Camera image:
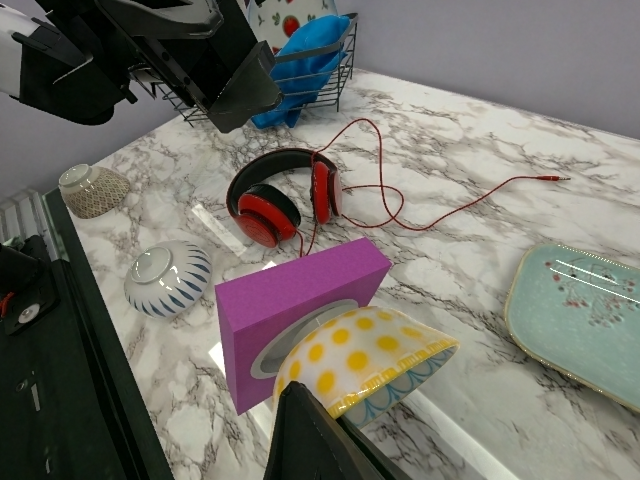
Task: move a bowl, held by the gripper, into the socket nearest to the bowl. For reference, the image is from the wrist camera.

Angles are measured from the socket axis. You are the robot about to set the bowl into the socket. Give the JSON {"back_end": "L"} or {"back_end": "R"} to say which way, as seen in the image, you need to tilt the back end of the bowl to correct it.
{"back_end": "R"}

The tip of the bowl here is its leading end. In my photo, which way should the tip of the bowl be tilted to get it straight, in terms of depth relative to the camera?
Toward the camera

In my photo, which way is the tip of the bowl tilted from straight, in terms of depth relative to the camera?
Away from the camera

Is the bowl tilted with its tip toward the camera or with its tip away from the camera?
It's tilted 5° with its tip away from the camera.

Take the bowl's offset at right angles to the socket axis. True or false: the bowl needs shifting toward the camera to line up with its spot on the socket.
False

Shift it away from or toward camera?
Away

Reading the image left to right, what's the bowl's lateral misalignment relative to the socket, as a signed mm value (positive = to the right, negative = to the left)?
+14 mm

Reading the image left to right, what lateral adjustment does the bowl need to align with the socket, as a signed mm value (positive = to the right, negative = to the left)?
-14 mm

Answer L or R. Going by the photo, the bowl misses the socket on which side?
R
